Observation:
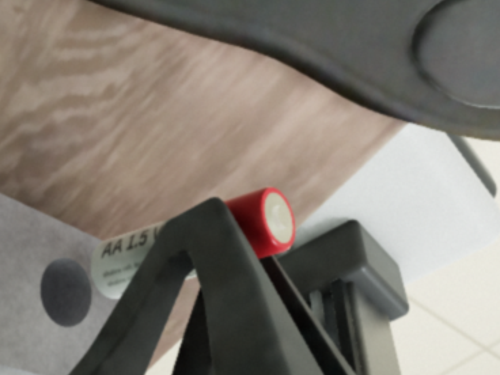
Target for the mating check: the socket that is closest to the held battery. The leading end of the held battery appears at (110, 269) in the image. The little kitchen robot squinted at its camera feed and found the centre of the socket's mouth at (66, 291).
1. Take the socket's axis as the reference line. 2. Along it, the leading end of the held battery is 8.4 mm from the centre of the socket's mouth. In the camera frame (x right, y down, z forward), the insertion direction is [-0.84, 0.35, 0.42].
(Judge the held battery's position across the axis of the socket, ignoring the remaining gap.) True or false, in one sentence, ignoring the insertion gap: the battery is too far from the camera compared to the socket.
True, it is too far from the camera.
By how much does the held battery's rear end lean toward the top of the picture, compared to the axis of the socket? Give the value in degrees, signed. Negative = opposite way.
0.0
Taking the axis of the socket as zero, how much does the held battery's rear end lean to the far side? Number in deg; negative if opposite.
-0.5
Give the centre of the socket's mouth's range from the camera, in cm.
18.3 cm
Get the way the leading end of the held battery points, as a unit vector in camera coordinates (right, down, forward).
[-0.83, 0.35, 0.43]
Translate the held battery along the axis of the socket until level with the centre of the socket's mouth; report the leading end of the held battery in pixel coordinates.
(84, 277)
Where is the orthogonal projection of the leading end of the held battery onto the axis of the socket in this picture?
(92, 283)
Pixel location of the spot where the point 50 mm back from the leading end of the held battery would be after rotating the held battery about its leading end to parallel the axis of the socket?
(285, 215)
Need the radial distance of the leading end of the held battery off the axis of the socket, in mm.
7.0 mm
